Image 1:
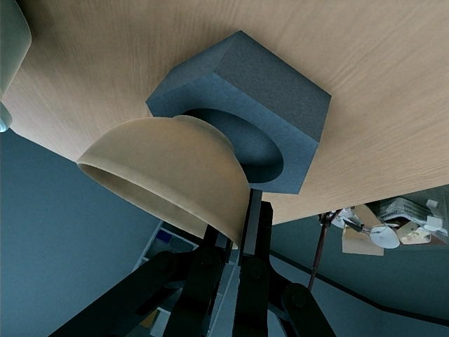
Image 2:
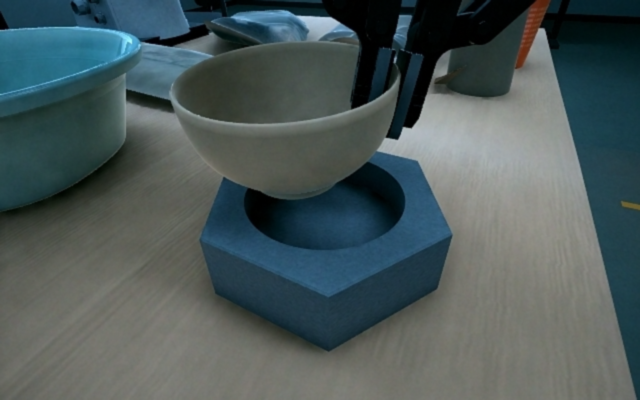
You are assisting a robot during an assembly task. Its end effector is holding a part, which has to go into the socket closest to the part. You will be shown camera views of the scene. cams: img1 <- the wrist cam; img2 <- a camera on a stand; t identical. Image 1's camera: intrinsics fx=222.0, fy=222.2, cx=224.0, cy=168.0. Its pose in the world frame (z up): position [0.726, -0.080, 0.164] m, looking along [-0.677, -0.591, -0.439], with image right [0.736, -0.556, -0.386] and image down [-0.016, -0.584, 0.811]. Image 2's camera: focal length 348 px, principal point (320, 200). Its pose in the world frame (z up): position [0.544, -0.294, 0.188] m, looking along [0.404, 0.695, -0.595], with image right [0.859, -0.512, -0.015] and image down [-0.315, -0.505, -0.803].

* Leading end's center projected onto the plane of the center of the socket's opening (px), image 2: (297, 179)
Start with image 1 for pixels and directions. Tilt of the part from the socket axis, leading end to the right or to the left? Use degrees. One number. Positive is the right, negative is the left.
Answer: 1
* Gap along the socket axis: 5.2 mm
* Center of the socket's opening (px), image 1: (226, 152)
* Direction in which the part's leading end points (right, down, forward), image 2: [0.05, 0.77, 0.63]
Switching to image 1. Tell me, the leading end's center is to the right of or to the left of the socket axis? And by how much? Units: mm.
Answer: Left, 18.9 mm
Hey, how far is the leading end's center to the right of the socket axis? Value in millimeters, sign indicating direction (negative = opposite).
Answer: -18.9
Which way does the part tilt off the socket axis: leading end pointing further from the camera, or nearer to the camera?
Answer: Nearer
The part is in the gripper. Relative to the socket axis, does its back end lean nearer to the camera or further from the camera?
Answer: Further
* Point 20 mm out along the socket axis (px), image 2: (324, 159)
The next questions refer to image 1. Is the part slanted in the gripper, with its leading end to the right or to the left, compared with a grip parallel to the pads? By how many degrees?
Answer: Right, 12 degrees
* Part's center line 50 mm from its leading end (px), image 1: (163, 206)
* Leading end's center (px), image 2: (296, 171)
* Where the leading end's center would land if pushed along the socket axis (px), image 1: (205, 135)
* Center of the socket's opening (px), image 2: (324, 193)
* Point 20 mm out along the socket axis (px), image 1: (215, 175)
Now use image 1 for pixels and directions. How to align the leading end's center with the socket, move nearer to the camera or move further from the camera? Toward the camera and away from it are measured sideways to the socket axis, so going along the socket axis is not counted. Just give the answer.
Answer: Further
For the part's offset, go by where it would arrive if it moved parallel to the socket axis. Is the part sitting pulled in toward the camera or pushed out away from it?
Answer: Pulled in toward the camera, 6.8 mm.
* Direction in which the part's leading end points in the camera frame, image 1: [0.41, -0.82, 0.38]
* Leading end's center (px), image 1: (202, 140)
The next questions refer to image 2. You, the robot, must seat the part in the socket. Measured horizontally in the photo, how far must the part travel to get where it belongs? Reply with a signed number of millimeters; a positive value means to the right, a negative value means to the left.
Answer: +14.0 mm
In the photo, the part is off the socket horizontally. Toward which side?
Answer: The left side
